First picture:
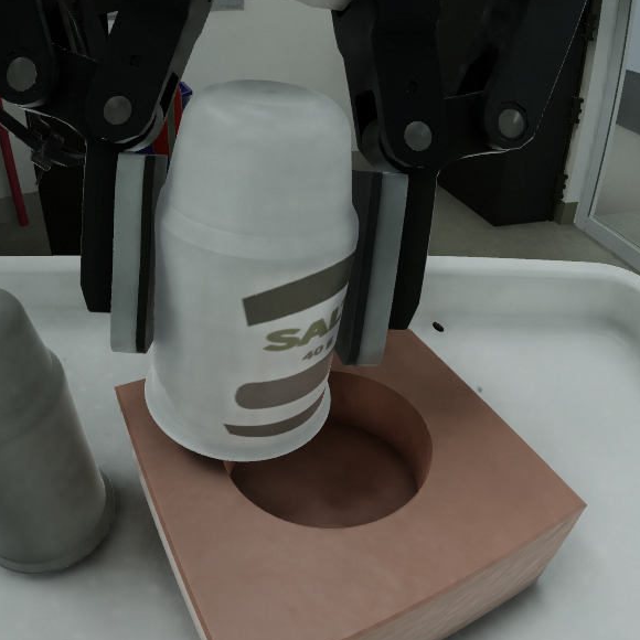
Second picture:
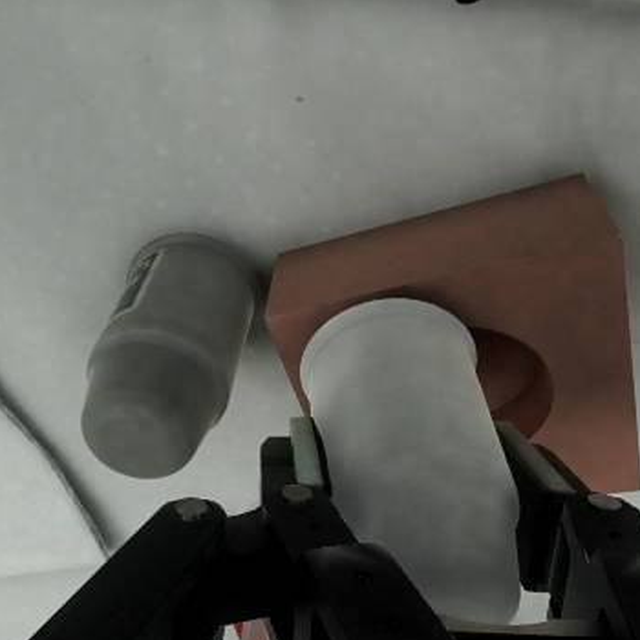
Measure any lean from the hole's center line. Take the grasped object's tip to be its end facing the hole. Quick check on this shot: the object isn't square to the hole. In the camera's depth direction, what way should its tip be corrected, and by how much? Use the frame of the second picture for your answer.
Away from the camera, 3.0°
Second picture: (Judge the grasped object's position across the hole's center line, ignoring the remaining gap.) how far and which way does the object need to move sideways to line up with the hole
17.1 mm right
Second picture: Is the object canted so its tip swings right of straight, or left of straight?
Left
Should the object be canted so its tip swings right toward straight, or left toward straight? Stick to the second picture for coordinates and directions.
Right
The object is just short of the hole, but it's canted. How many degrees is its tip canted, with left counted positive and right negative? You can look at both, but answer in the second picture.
+6.2°
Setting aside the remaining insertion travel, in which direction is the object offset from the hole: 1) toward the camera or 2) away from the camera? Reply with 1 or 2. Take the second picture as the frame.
1
